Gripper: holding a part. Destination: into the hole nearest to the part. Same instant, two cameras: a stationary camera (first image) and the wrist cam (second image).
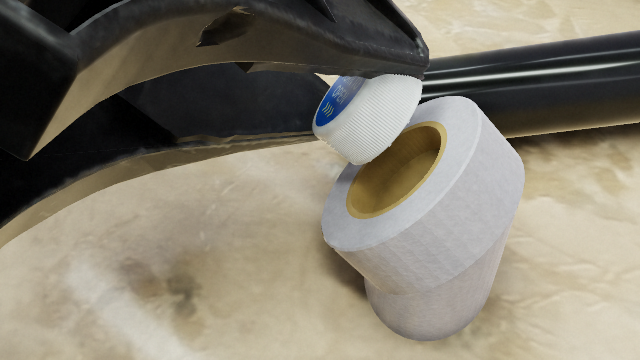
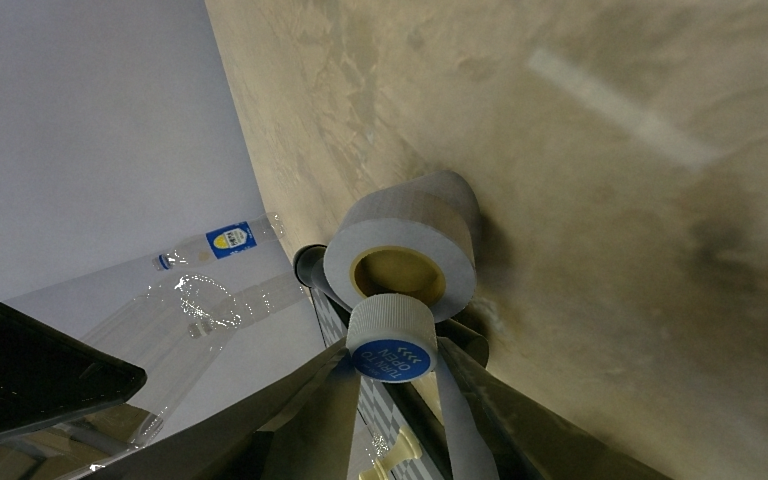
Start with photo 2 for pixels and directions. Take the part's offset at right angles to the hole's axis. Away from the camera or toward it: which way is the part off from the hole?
away
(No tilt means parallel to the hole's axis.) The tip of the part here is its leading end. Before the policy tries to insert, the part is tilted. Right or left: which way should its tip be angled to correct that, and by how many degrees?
Right, 7.5 degrees
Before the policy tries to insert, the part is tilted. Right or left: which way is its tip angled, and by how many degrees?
Left, 7.5 degrees
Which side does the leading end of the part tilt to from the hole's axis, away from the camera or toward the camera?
away
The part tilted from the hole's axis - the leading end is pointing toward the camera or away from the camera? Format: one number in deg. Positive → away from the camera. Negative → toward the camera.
4.3
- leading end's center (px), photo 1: (385, 121)
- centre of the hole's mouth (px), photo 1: (394, 168)
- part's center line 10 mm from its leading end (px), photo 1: (358, 100)
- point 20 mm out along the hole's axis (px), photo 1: (346, 119)
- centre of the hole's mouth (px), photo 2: (396, 282)
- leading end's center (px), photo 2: (391, 320)
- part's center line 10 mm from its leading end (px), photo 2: (391, 346)
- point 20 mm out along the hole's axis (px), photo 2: (386, 333)
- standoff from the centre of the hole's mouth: 8.2 mm
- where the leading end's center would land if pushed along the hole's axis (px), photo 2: (395, 302)
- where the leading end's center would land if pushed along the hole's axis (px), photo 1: (403, 140)
